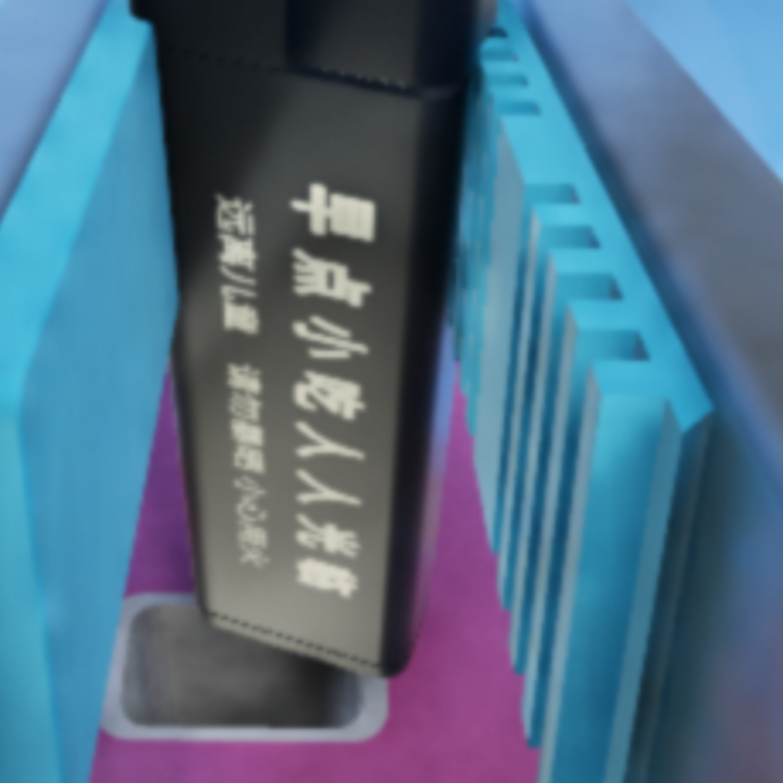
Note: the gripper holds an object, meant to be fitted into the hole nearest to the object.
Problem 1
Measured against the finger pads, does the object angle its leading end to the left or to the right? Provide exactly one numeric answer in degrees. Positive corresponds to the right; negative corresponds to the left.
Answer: 0
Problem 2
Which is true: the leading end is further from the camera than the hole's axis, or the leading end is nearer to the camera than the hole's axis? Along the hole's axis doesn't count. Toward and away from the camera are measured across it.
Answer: Further
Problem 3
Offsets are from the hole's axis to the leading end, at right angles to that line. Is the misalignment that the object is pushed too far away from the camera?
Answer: Yes
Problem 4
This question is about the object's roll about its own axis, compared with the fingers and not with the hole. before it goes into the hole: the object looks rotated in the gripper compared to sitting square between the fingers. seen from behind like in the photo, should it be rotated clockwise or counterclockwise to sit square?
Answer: counterclockwise
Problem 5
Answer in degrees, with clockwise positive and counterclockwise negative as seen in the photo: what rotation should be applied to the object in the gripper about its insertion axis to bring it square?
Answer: -19°
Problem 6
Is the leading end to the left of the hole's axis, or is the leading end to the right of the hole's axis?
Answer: Right
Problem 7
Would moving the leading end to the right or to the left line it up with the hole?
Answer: Left
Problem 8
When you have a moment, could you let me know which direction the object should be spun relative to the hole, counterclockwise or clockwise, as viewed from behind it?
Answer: Counterclockwise
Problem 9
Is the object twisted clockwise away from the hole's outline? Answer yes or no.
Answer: Yes
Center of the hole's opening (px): [244, 664]
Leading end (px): [313, 605]
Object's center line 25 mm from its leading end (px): [313, 428]
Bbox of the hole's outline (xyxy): [116, 604, 365, 729]
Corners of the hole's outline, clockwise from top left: [132, 604], [362, 606], [365, 729], [116, 726]
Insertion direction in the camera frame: [0.00, 0.74, 0.67]
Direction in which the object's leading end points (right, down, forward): [0.01, 0.73, 0.68]
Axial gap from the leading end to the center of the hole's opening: 1.3 mm
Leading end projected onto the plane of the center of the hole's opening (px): [313, 613]
